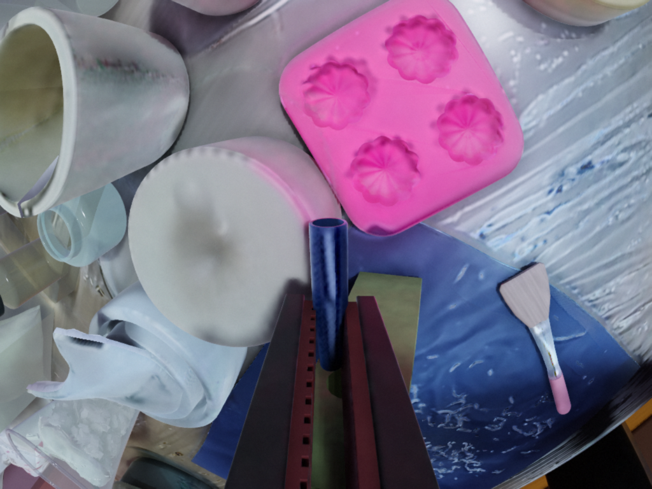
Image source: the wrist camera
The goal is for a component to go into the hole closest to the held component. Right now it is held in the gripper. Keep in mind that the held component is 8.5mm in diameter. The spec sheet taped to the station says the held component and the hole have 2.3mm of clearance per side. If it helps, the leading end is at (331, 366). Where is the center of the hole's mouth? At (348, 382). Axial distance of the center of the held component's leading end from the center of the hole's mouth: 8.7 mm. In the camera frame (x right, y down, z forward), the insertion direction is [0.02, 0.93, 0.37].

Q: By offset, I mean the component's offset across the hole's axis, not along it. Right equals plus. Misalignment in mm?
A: -4.9 mm
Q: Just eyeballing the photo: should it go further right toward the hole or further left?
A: It should go further right.
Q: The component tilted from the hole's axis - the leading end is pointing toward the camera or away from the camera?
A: Toward
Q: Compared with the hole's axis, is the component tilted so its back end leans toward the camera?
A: No
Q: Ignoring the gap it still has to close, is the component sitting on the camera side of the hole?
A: Yes
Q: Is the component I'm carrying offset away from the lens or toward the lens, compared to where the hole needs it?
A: It's offset toward the lens.
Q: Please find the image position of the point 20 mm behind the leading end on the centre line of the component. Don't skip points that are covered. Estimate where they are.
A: (330, 303)
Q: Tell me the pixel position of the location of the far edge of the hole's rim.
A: (348, 367)
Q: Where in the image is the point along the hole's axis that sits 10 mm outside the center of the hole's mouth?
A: (349, 357)
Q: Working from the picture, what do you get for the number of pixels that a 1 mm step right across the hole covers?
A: 3.4
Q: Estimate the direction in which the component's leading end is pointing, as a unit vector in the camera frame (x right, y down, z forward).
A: [0.03, 0.94, 0.33]
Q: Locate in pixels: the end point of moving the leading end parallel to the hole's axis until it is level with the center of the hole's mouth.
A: (331, 388)
